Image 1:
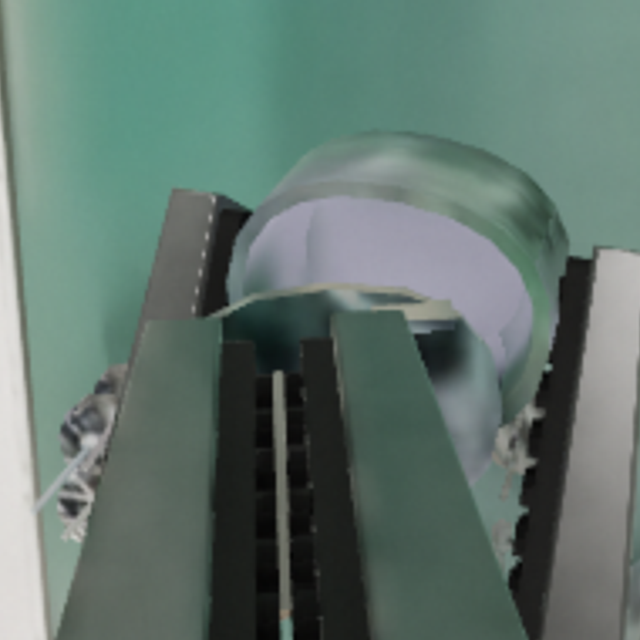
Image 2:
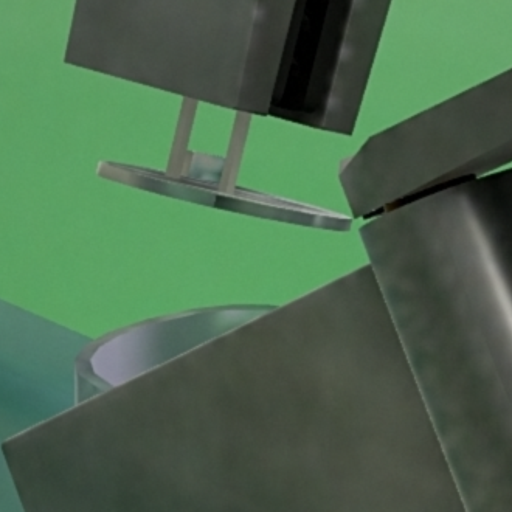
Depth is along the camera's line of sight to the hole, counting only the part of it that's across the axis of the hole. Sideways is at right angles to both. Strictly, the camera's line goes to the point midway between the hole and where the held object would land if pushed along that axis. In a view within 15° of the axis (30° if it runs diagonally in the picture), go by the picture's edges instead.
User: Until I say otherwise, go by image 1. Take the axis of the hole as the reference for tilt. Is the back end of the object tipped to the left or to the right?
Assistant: right

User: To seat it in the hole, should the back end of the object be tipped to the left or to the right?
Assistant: left

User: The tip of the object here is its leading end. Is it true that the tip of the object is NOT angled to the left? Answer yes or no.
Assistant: no

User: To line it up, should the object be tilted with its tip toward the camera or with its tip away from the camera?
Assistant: Tilt it 10° with its tip toward the camera.

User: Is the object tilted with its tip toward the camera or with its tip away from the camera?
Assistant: It's tilted 10° with its tip away from the camera.
